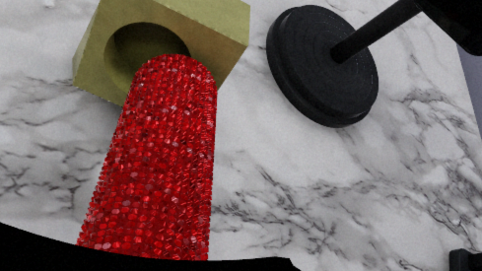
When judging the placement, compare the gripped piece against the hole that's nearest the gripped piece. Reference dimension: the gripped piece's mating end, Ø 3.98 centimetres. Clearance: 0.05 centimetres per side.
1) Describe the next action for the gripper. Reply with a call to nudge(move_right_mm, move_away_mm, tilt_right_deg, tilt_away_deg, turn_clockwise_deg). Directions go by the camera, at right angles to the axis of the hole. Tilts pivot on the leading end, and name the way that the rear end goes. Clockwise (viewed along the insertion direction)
nudge(-15.1, -6.8, -1, 5, 0)
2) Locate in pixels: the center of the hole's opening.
(147, 64)
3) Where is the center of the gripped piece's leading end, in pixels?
(174, 90)
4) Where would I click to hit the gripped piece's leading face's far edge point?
(164, 122)
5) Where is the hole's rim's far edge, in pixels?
(139, 98)
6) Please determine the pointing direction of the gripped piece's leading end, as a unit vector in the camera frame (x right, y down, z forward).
[0.13, -0.67, 0.73]
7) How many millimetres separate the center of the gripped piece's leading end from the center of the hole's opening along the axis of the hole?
3.8 mm
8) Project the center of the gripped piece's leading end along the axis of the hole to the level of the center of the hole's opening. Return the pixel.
(175, 85)
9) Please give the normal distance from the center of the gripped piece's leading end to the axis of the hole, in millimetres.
16.6 mm
